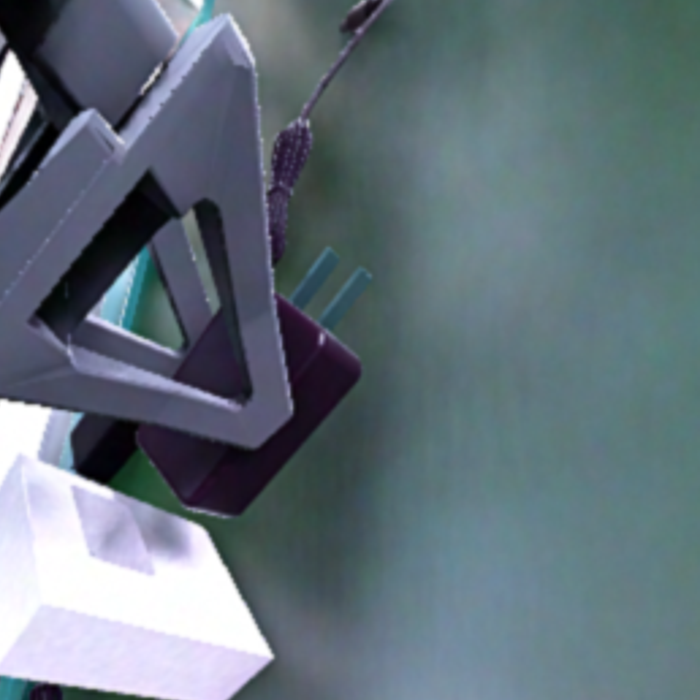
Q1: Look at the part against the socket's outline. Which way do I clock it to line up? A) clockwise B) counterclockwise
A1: A
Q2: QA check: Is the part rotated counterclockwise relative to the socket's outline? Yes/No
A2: Yes
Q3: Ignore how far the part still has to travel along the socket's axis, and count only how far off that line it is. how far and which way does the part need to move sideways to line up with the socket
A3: 9.2 mm left
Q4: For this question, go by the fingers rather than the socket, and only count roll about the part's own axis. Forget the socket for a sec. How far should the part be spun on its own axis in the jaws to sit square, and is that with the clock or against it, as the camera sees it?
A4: 18 degrees with the clock
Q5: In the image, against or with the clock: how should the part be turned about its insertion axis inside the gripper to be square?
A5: with the clock
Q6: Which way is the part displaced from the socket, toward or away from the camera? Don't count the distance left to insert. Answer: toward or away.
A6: away
